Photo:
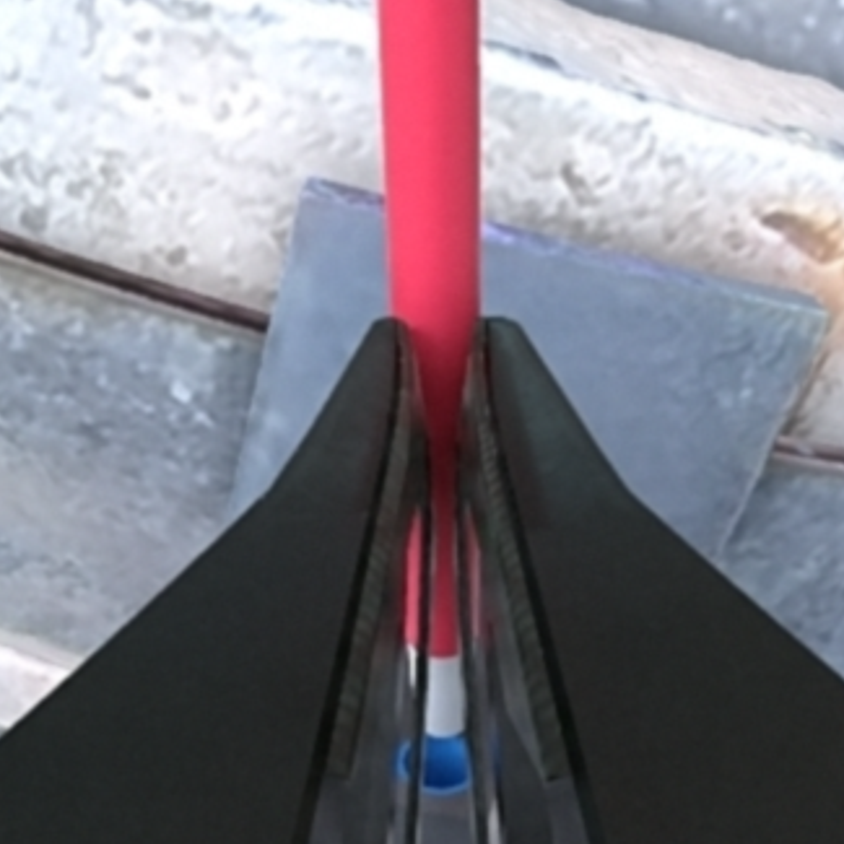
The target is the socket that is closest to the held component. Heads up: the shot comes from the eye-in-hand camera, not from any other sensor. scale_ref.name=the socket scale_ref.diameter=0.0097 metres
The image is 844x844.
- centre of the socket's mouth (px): (439, 762)
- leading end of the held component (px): (443, 718)
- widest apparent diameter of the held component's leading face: 56 px
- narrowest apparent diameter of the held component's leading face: 43 px
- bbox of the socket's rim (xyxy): [403, 737, 474, 788]
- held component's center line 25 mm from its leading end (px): (441, 609)
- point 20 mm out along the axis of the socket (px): (448, 666)
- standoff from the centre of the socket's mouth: 3.2 mm
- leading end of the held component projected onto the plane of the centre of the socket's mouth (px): (441, 732)
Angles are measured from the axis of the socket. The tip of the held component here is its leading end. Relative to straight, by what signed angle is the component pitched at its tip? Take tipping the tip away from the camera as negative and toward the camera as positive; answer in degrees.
-8°
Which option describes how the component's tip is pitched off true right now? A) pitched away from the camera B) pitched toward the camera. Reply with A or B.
A
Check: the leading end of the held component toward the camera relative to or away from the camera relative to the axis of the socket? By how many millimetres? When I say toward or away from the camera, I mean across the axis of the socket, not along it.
5.8 mm away
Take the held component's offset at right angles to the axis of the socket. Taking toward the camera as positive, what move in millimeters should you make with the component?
5.8 mm
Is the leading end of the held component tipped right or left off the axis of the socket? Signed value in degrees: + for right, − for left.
+3
